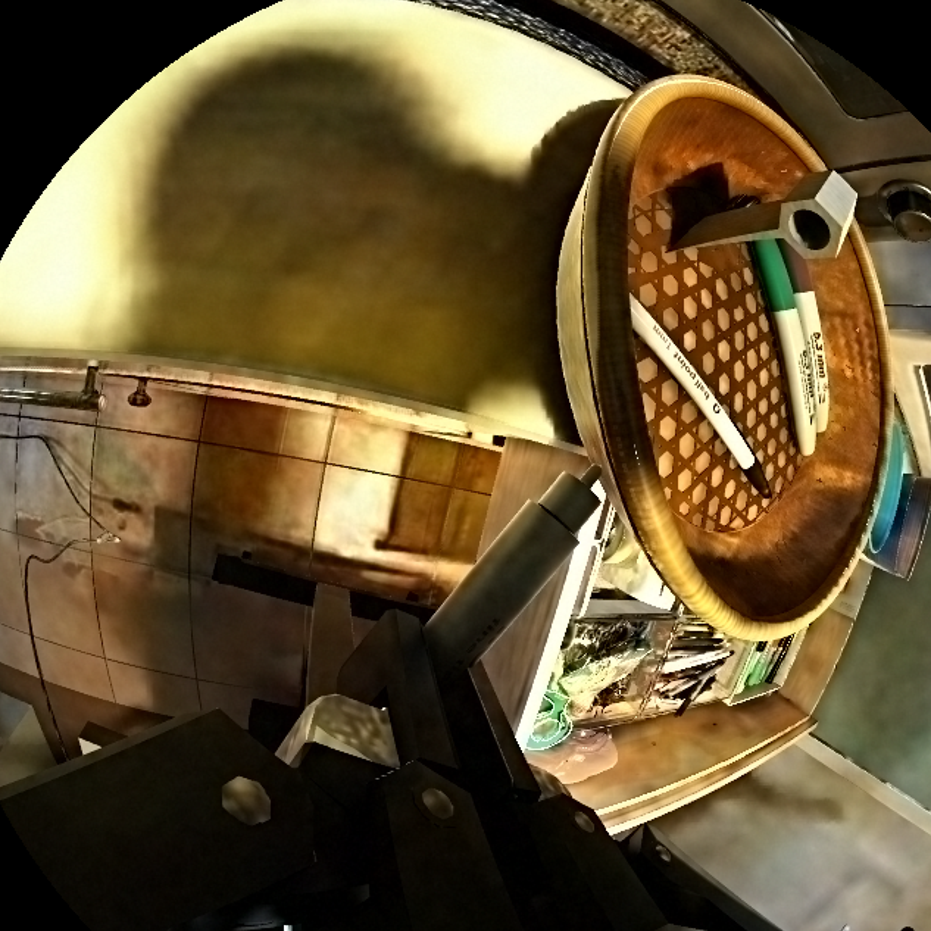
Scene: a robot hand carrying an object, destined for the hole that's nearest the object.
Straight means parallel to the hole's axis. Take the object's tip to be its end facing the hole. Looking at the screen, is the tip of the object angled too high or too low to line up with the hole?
Too high

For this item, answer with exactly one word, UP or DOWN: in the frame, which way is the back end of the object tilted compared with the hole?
DOWN

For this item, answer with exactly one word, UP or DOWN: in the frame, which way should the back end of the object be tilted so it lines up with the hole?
UP

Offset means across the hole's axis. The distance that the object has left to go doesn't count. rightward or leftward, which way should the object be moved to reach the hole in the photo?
rightward

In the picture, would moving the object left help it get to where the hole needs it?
No
